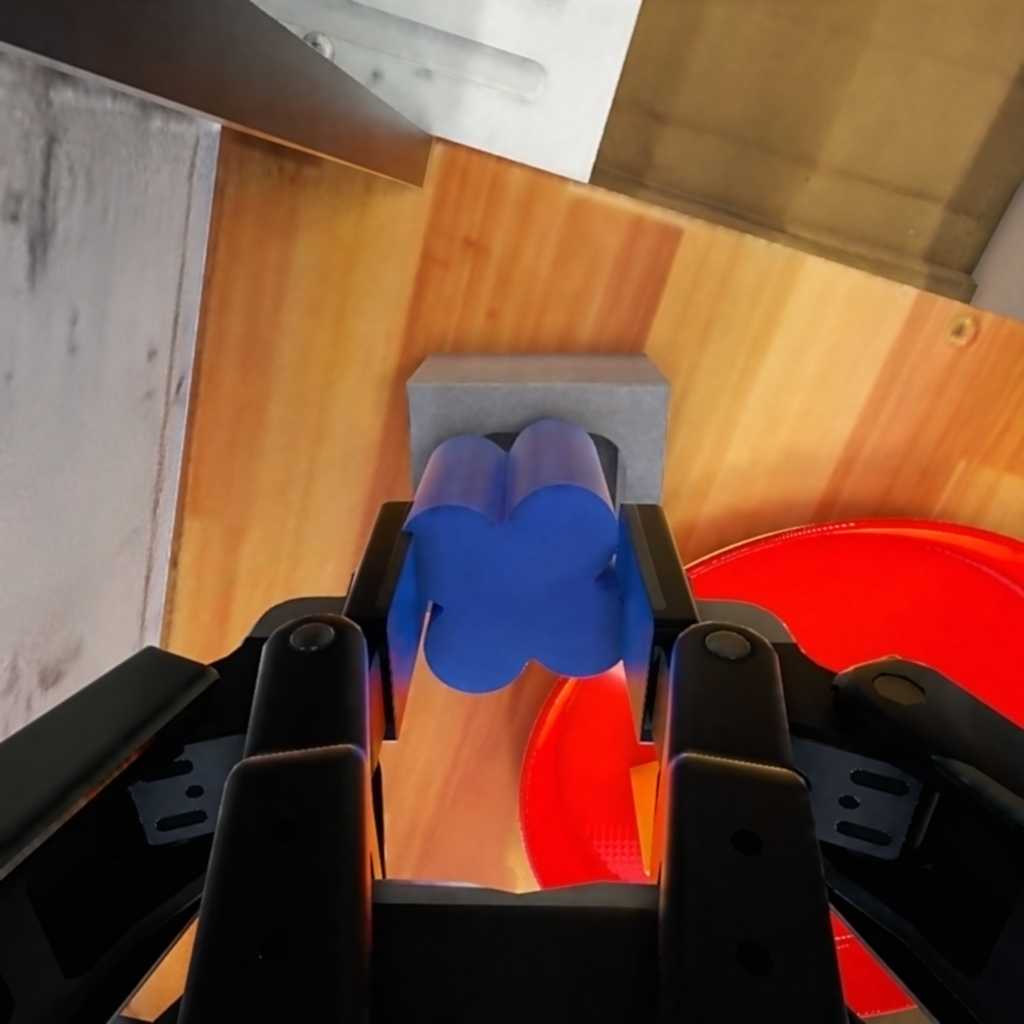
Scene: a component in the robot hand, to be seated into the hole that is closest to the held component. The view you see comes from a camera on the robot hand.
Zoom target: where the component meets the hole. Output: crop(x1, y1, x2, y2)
crop(300, 340, 670, 710)
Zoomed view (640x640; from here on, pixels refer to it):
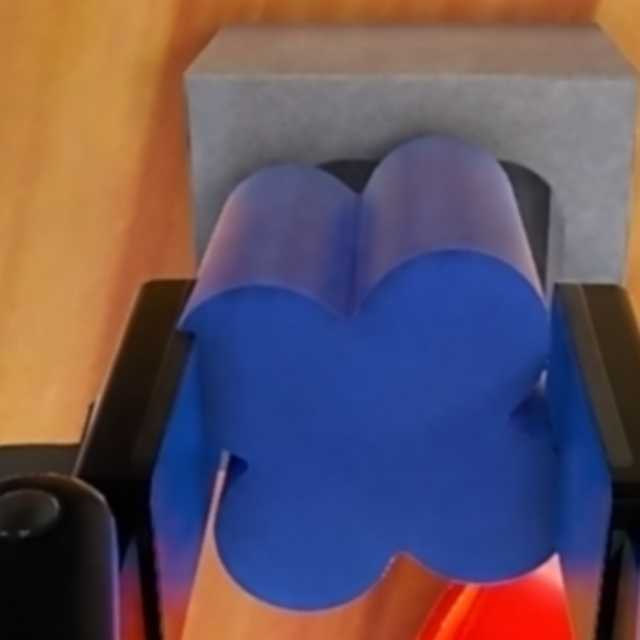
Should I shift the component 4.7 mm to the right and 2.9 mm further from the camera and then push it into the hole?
Not yet. Turn the component 11° clockwise, as seen from its rear end. Then make that move, and guide it straight in.
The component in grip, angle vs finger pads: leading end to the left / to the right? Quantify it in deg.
0°
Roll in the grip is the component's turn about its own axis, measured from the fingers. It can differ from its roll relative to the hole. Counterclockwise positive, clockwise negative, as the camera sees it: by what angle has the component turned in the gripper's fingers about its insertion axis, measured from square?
11°
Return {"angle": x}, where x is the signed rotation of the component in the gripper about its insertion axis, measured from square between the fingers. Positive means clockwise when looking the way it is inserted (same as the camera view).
{"angle": -11}
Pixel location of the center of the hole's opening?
(417, 297)
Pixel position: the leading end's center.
(379, 288)
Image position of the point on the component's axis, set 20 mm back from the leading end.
(378, 357)
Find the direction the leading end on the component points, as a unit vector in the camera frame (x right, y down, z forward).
[0.02, -0.38, 0.92]
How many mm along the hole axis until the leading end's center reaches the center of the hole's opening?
4.6 mm
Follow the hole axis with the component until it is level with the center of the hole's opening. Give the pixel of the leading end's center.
(380, 275)
